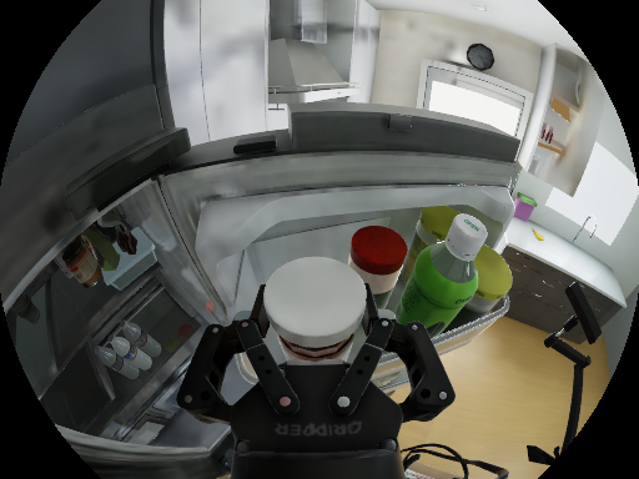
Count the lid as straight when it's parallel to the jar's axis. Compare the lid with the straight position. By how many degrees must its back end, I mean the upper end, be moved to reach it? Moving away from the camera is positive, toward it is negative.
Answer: -4°
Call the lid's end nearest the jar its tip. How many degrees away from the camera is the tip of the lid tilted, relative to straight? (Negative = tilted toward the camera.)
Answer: -4°
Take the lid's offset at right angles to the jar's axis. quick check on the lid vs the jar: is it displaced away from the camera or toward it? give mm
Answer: toward the camera, 2.6 mm
